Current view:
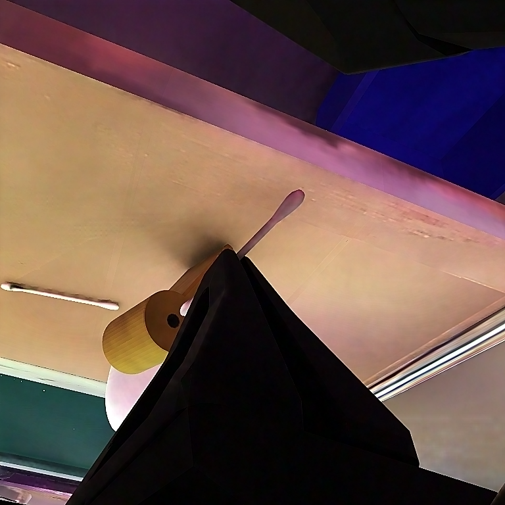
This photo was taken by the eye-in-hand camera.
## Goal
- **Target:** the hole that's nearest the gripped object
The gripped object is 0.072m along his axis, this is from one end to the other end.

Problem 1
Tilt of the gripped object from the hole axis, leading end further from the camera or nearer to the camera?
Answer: Further
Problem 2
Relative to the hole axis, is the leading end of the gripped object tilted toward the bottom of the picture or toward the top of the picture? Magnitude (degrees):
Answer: Down, 10 degrees
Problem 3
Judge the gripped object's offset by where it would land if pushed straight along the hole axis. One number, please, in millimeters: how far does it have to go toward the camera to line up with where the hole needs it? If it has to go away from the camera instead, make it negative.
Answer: -8.6 mm
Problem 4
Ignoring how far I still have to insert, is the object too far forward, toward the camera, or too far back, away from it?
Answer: It's too far forward.
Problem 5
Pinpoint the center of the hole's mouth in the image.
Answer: (173, 320)
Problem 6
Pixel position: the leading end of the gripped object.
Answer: (182, 313)
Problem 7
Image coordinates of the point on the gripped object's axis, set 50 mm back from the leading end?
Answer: (256, 238)
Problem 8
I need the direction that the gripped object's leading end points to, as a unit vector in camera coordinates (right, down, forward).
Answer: [-0.54, 0.53, 0.65]
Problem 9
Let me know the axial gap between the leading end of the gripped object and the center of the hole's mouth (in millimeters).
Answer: 17.6 mm
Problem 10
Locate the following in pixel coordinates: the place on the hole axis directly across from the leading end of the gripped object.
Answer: (198, 306)
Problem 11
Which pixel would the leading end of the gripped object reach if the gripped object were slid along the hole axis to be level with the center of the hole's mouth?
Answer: (156, 327)
